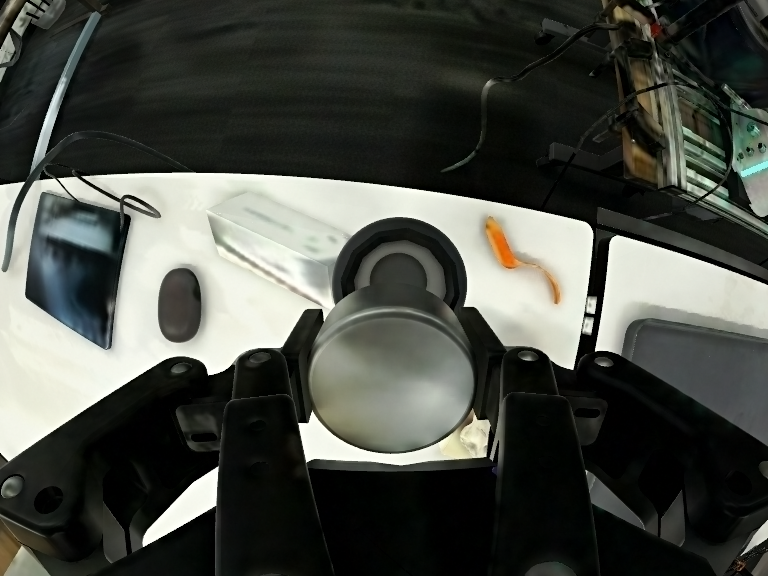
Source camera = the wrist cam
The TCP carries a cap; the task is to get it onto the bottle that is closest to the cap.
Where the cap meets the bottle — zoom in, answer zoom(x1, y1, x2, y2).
zoom(150, 150, 570, 570)
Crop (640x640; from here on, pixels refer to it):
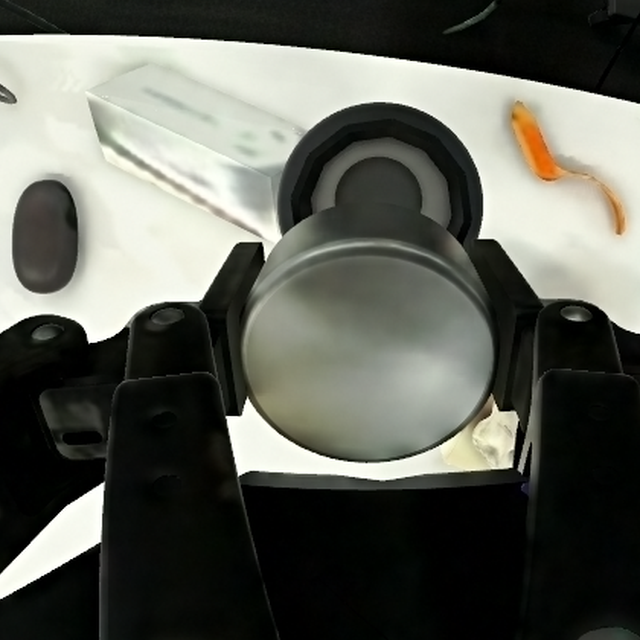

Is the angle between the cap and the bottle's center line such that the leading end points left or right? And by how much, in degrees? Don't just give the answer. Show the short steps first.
Leading end at [368, 310]
20 mm back along its center line: [367, 358]
If it were straight, that would be at [366, 334]
The difference has a component of 0.9 px right
At about 5.42 px/mm, that's 0.9 / 5.42 = 0.2 mm
Its rear end leans asin(0.2 / 20) = 1° that way, so its leading end points left
So: left, 1 deg

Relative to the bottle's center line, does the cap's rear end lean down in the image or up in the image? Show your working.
Leading end at [368, 310]
20 mm back along its center line: [367, 358]
If it were straight, that would be at [366, 334]
The difference has a component of 25.4 px down in the image
At about 5.13 px/mm, that's 25.4 / 5.13 = 5.0 mm
Its rear end leans asin(5.0 / 20) = 14° that way, so its leading end points up in the image
So: down

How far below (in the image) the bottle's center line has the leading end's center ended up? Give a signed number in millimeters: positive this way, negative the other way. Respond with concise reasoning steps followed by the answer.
Leading end at [368, 310], bottle at [381, 209]
Gap along the axis ≈ 11.2 mm
Pushed straight on, it lands at [368, 300]
Its miss has a component of 91.2 px down in the image
Scale that way ≈ 4.14 px/mm
Offset = 91.2 / 4.14 = 22.0 mm
So: 22.0

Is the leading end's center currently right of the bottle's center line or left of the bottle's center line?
left

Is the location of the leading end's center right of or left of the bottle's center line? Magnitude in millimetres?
left, 3.0 mm
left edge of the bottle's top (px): [290, 209]
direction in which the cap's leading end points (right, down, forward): [0.03, -0.27, 0.96]
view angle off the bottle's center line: 2 deg
